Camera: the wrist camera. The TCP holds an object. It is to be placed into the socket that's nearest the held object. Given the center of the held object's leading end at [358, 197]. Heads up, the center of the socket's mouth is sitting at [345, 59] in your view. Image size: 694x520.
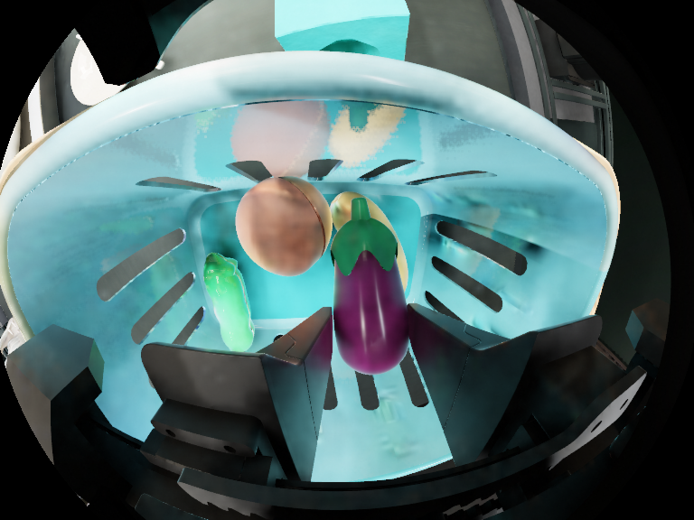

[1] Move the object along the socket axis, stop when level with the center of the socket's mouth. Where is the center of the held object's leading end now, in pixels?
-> [340, 61]
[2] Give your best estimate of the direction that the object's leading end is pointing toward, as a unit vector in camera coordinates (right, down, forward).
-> [-0.12, -0.97, -0.21]
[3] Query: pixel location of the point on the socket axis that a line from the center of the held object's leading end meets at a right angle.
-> [364, 196]
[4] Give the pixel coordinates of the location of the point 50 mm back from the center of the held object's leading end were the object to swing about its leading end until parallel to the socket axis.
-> [370, 313]
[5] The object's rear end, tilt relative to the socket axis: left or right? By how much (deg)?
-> 0 degrees
